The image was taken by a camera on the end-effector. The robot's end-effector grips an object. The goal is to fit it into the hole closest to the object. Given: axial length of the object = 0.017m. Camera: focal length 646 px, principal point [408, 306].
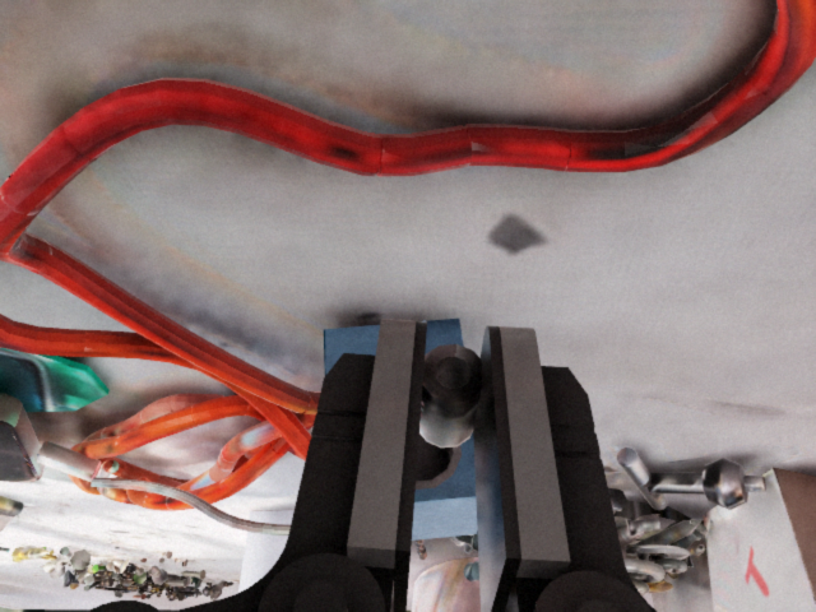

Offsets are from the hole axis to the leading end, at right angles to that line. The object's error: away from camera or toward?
Toward the camera.

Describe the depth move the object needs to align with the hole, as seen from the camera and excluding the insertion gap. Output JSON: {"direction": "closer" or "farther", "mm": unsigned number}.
{"direction": "farther", "mm": 5}

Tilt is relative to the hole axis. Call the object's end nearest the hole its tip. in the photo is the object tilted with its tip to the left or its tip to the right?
left

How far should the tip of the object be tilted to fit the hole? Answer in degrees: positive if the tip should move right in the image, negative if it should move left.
+2°

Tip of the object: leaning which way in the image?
Left

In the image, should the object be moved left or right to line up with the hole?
Left

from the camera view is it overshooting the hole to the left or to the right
to the right

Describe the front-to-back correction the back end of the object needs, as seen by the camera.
Leaning toward the camera

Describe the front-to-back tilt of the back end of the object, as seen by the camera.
Leaning away from the camera

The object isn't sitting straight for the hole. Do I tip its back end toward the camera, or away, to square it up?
Toward
